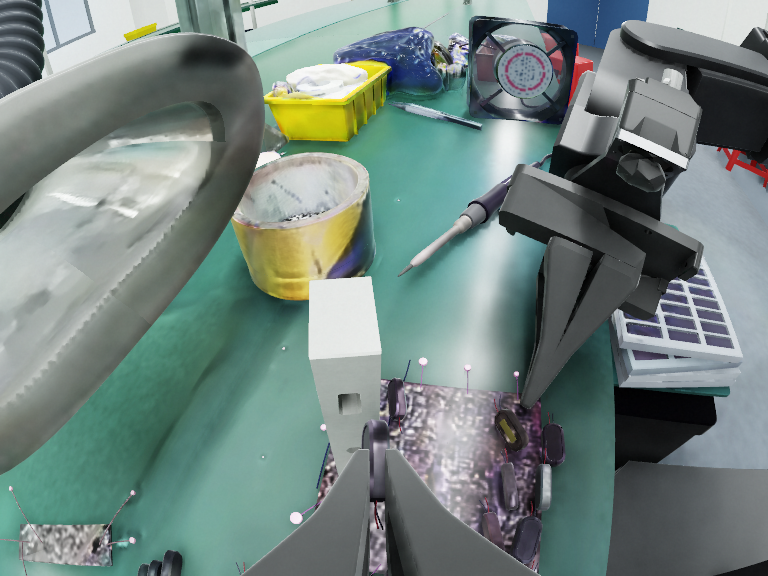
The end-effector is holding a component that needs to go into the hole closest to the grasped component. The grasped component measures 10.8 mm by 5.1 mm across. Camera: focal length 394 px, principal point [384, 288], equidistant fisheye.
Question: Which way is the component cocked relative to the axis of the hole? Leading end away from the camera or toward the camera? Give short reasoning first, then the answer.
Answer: If it were straight, the component would be seen about 65° from end-on
It's seen about 70° from end-on
Its back end leans 70 - 65 = 5° away from the camera, so its leading end points toward the camera
So: toward

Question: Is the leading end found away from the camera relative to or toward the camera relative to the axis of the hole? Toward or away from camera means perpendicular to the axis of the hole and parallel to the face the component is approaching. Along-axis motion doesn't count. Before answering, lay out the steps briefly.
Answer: Leading end at [374, 421], hole at [349, 404]
Gap along the axis ≈ 5.0 mm
Pushed straight in, it lands at [372, 405]
Its miss has a component of 2.8 px away from the camera
Scale that way ≈ 1.72 px/mm
Offset = 2.8 / 1.72 = 1.6 mm
So: away

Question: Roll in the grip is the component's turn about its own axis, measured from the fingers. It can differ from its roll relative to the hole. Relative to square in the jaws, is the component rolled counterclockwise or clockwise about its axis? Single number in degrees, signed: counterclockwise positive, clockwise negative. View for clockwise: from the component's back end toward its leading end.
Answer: -14

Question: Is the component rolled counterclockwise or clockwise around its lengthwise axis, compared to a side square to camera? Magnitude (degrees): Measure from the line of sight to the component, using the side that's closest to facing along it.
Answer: clockwise, 14 degrees

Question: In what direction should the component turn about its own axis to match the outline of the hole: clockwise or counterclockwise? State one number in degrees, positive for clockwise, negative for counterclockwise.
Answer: -14

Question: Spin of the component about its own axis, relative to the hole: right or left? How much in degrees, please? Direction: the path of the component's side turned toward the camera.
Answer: right, 14 degrees

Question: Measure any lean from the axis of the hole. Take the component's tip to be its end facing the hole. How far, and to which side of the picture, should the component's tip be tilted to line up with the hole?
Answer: 6° to the left

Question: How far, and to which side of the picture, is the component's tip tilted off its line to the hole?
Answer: 6° to the right
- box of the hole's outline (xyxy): [335, 392, 361, 415]
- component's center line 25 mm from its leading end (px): [375, 515]
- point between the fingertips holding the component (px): [376, 468]
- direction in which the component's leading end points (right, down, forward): [-0.02, -0.77, 0.63]
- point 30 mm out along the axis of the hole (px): [359, 514]
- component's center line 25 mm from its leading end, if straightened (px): [386, 513]
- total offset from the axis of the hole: 6.4 mm
